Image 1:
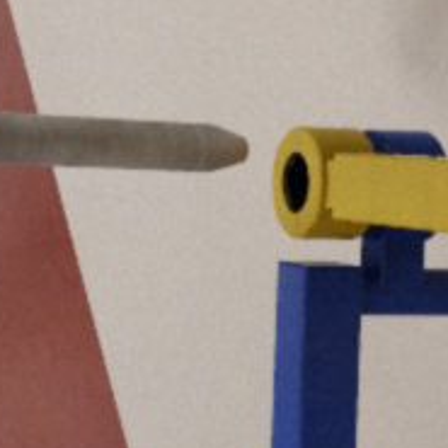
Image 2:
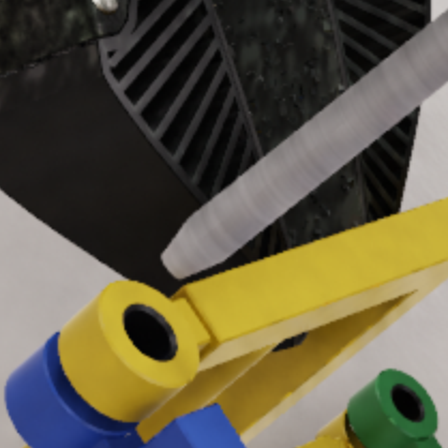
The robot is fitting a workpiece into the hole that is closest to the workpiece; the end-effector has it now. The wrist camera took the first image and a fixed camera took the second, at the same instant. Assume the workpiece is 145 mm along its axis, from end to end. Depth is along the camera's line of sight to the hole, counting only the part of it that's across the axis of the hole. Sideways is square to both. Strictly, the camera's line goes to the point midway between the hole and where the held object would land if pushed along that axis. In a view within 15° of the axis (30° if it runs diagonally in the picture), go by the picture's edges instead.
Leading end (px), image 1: (239, 149)
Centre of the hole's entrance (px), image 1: (295, 182)
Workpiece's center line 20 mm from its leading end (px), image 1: (110, 143)
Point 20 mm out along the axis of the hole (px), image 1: (145, 178)
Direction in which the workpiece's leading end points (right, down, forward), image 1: [0.86, 0.05, 0.52]
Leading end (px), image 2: (172, 266)
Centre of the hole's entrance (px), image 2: (150, 332)
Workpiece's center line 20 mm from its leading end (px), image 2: (309, 156)
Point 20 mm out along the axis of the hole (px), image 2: (263, 233)
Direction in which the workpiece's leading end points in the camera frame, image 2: [-0.74, 0.58, 0.35]
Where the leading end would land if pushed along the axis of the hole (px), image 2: (130, 303)
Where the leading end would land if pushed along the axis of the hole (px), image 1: (295, 151)
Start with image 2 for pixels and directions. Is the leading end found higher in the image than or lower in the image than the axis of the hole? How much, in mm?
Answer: 3.8 mm higher
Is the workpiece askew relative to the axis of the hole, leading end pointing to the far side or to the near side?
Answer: Near side
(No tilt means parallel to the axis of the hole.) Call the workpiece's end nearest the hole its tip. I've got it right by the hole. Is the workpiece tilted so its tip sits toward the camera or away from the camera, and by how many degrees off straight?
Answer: Tip toward the camera, 15.8°
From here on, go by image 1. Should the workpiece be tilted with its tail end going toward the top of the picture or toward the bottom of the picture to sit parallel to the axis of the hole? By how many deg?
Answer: 0.8 degrees down
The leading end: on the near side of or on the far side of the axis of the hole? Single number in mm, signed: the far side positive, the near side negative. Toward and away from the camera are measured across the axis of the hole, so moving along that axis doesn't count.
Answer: 0.1
